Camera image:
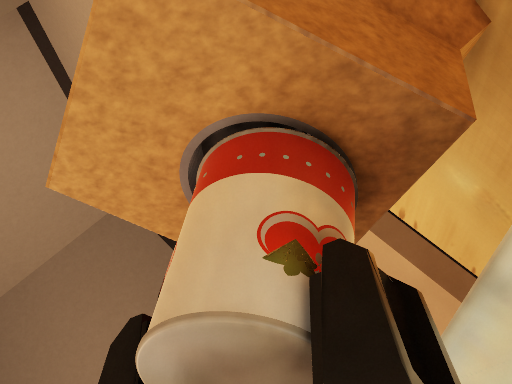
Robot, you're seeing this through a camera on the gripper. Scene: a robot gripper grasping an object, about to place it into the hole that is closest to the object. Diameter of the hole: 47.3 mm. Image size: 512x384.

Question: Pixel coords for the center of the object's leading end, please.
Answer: [275, 192]
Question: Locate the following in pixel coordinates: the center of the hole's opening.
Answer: [266, 187]
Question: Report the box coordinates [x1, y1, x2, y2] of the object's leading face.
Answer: [196, 126, 358, 247]
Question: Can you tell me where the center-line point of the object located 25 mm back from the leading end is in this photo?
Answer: [264, 259]
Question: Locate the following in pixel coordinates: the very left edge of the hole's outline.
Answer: [187, 172]
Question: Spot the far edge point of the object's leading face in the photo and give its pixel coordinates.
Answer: [265, 245]
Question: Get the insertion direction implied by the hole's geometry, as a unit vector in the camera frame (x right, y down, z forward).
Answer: [0.15, -0.68, 0.72]
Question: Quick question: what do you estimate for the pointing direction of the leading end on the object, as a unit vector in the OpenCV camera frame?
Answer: [0.14, -0.67, 0.72]
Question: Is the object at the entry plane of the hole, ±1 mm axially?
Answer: No
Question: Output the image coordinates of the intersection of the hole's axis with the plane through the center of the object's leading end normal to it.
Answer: [264, 196]
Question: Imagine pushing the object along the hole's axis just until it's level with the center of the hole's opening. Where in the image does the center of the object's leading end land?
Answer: [277, 183]
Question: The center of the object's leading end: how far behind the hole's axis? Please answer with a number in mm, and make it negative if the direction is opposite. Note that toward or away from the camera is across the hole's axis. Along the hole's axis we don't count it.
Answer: -2.4
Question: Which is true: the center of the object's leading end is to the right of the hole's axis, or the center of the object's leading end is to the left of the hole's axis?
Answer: Right
